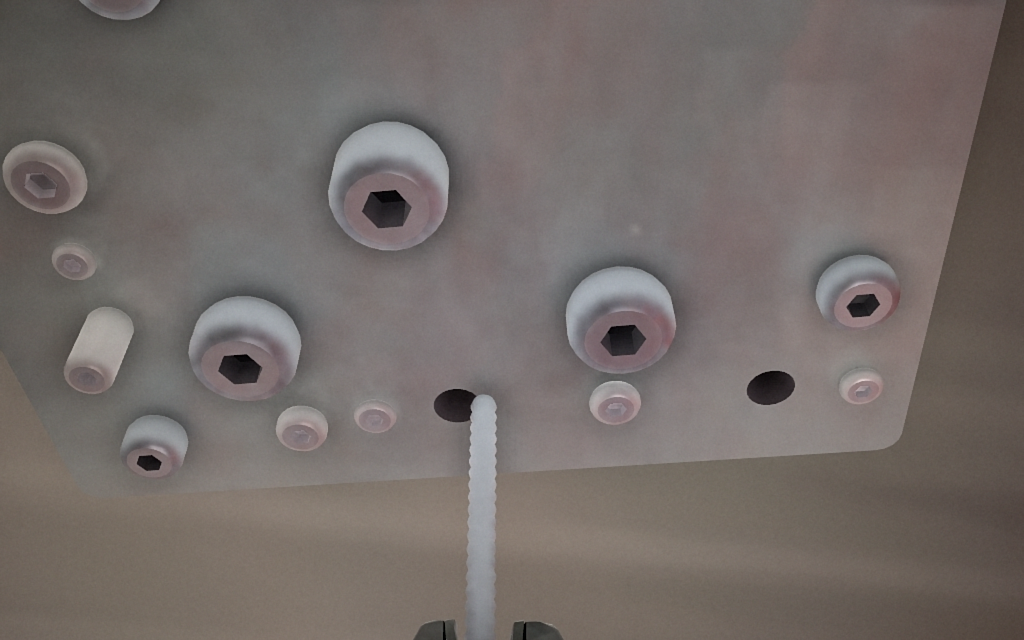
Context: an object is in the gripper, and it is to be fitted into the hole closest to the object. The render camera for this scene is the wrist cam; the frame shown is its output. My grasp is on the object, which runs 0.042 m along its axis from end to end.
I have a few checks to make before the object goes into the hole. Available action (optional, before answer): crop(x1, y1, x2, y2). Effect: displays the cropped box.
crop(350, 260, 660, 570)
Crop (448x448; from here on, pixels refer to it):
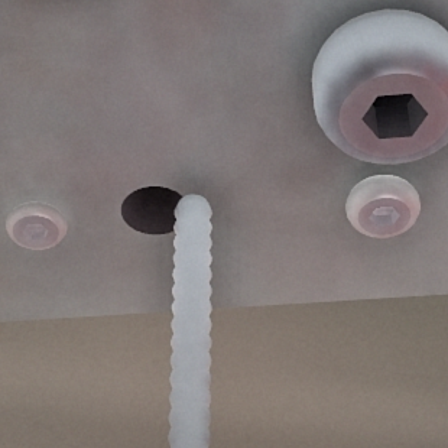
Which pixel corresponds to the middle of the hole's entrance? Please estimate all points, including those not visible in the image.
(155, 210)
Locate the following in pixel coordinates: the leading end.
(193, 205)
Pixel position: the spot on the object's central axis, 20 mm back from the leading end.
(190, 385)
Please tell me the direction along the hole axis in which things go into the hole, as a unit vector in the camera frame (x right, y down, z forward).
[-0.02, -0.65, 0.76]
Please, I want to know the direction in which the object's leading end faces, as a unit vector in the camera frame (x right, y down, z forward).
[-0.01, -0.63, 0.77]
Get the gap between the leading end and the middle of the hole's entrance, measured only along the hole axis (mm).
1.6 mm
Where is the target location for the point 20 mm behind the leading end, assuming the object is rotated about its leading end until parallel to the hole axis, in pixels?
(192, 388)
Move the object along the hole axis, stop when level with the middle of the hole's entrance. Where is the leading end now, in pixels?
(193, 192)
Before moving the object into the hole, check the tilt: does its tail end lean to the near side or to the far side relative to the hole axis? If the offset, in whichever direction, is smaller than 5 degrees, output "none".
none
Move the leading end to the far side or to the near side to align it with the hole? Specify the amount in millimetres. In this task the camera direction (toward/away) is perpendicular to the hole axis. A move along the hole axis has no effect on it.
Far side, 2.4 mm
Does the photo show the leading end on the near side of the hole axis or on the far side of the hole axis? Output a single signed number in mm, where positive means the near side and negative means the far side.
2.4
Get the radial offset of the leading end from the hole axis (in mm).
4.1 mm
